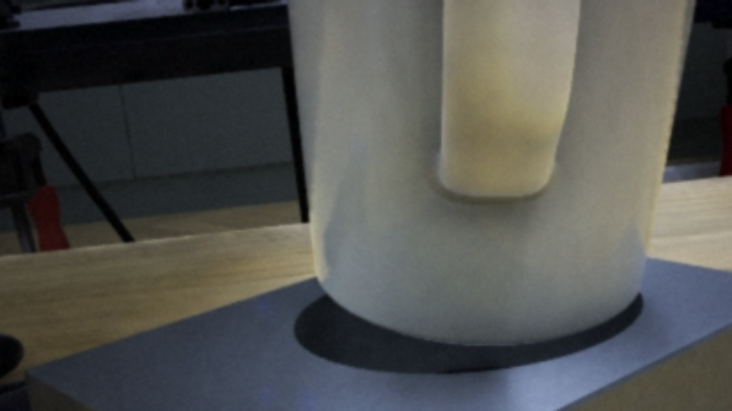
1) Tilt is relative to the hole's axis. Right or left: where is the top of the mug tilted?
right
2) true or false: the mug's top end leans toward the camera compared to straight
true
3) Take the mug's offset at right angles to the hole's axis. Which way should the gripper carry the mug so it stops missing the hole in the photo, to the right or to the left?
It should carry it to the left.
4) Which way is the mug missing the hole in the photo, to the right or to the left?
It's missing it to the right.
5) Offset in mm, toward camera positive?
-3.5 mm
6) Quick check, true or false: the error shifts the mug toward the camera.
False
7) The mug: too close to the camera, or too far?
Too far
